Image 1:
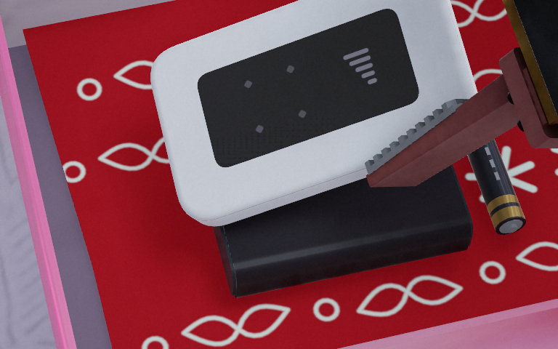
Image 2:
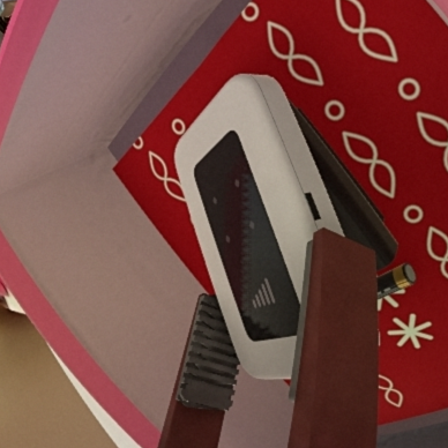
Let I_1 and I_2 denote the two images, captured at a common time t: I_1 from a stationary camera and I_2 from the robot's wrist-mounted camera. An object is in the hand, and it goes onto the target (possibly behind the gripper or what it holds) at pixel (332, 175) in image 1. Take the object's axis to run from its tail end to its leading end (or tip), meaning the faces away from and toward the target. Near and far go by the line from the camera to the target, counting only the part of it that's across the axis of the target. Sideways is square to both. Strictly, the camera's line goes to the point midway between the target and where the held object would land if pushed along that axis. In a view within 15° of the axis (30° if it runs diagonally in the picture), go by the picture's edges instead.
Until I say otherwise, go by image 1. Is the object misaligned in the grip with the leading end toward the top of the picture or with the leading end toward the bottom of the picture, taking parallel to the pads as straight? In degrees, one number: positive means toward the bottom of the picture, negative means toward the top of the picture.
0
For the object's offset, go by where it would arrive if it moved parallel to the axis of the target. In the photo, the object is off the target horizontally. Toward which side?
The left side
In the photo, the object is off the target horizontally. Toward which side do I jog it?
The right side
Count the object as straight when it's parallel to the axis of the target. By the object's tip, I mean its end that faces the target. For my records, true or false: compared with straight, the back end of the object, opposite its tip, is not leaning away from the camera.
True
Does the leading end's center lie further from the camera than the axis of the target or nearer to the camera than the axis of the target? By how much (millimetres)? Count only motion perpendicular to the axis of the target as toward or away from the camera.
Further, 10.2 mm
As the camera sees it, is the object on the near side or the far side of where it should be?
the far side
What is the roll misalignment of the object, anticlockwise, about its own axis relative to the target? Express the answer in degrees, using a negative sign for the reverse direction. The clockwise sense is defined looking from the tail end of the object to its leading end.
-2
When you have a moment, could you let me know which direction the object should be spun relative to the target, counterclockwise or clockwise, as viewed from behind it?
Counterclockwise
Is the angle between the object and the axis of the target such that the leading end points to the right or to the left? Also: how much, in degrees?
Right, 18 deg
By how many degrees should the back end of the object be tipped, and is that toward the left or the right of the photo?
18°, toward the right.
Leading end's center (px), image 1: [319, 101]
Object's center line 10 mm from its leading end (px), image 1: [309, 92]
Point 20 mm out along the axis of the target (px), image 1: [335, 140]
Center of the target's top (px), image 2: [285, 219]
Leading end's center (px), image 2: [275, 232]
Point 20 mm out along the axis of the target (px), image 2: [264, 243]
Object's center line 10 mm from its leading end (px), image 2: [252, 238]
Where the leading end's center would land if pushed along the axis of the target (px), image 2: [302, 201]
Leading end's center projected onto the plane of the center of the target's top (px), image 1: [315, 146]
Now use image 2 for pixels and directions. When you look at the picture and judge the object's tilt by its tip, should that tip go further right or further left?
The tip should go further left.
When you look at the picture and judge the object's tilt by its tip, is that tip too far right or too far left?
The tip is too far right.
